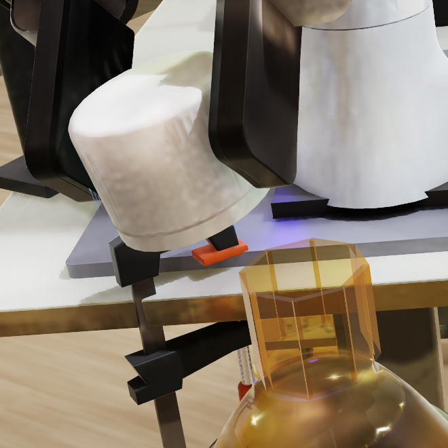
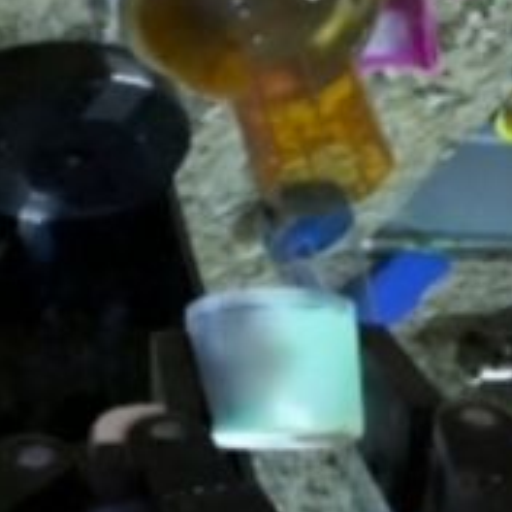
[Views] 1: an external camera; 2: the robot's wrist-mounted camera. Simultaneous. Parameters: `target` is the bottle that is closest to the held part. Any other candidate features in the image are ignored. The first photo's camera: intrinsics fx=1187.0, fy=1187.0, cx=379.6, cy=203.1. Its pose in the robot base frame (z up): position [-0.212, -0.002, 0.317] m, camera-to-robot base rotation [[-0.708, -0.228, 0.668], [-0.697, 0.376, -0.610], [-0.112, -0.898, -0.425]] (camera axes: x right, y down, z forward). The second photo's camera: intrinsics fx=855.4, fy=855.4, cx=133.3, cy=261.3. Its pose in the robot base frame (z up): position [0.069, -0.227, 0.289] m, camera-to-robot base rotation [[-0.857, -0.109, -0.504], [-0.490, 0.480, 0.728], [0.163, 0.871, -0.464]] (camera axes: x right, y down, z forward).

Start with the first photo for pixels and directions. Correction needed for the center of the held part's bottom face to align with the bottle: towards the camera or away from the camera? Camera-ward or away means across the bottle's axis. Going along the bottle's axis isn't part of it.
Away

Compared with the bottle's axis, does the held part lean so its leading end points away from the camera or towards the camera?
Away
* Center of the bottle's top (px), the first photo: (303, 268)
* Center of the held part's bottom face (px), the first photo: (197, 200)
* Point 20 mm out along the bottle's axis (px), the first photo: (289, 178)
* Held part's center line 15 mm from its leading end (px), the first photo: (164, 135)
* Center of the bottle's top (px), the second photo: (327, 180)
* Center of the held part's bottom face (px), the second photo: (269, 309)
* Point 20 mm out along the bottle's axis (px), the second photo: (356, 270)
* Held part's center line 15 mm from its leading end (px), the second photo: (271, 387)
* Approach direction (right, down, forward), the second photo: [-0.16, -0.87, 0.46]
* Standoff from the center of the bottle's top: 2.03 cm
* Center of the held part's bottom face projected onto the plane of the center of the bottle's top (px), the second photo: (245, 219)
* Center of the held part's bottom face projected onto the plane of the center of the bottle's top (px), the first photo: (215, 293)

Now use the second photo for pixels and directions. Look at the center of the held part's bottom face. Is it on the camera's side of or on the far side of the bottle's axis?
Far side
